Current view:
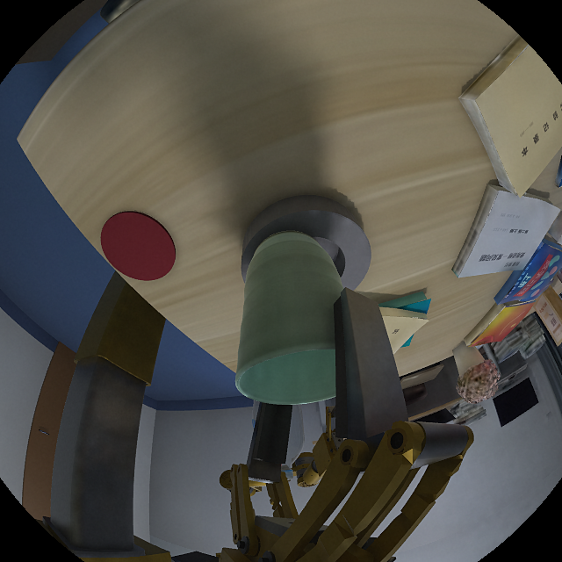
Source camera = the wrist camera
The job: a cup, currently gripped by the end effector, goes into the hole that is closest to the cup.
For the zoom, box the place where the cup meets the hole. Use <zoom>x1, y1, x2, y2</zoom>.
<zoom>150, 160, 430, 440</zoom>
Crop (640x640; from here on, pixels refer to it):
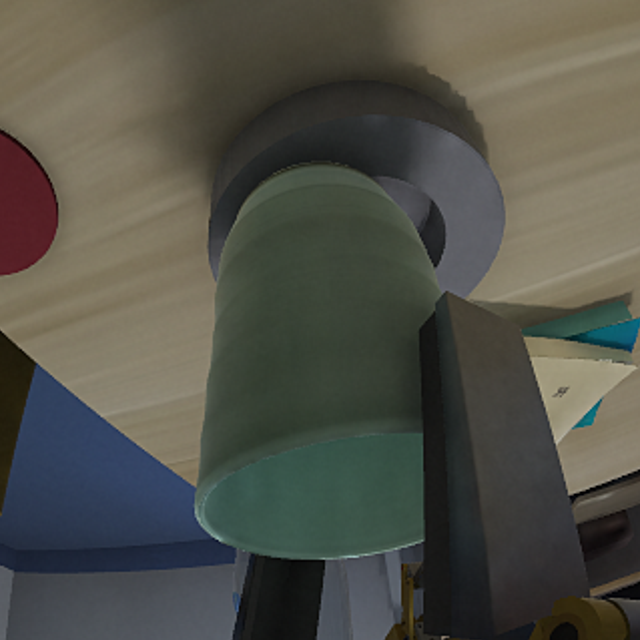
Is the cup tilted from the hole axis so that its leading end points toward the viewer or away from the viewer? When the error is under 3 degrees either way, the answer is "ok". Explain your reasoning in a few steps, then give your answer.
If it were straight, the cup would be seen about 40° from end-on
It's seen about 39° from end-on
Its tail end leans 40 - 39 = 1° toward the viewer, so its leading end points away from the viewer
Answer: ok
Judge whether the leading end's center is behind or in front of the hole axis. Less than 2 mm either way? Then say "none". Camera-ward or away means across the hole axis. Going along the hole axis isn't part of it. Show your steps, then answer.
Leading end at (315, 230), hole at (361, 251)
Gap along the axis ≈ 5.1 mm
Pushed straight in, it lands at (314, 221)
Its miss has a component of 38.7 px toward the viewer
Scale that way ≈ 1.89 px/mm
Offset = 38.7 / 1.89 = 20.5 mm
Answer: In front
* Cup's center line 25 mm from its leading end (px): (321, 275)
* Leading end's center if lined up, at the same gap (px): (363, 260)
